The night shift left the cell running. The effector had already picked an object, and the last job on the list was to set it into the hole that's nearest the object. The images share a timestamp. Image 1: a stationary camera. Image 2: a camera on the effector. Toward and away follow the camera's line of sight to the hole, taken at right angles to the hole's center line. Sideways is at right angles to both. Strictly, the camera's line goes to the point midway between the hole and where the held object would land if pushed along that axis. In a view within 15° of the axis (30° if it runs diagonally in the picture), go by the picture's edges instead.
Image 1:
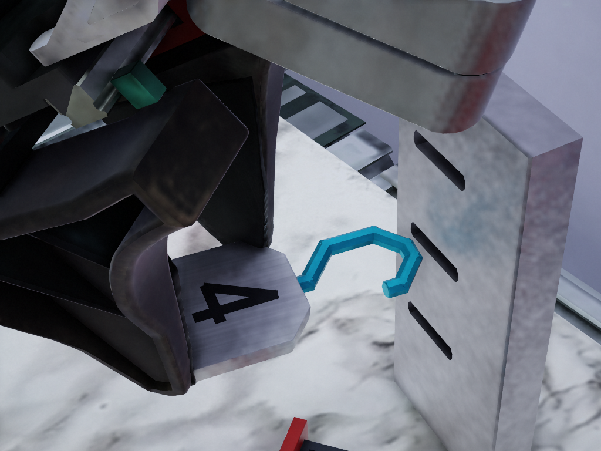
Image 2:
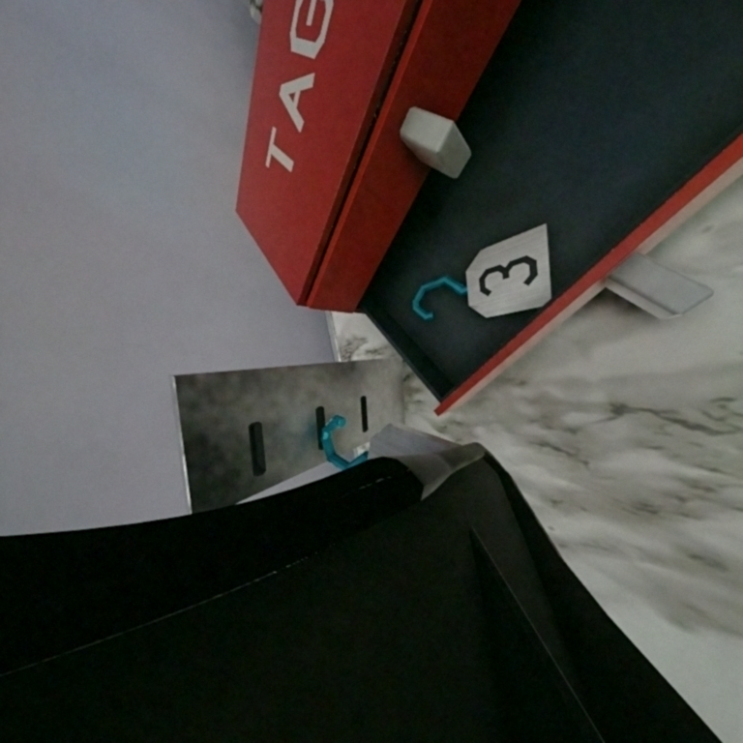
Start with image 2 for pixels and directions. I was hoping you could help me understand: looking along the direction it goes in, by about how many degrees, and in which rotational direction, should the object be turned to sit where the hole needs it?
11° counterclockwise
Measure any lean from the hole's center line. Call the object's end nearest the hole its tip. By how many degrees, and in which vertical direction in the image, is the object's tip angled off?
6° up
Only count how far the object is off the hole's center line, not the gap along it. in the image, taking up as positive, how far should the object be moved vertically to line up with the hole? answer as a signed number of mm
+1.9 mm
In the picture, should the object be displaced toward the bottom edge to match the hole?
No
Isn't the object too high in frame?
No
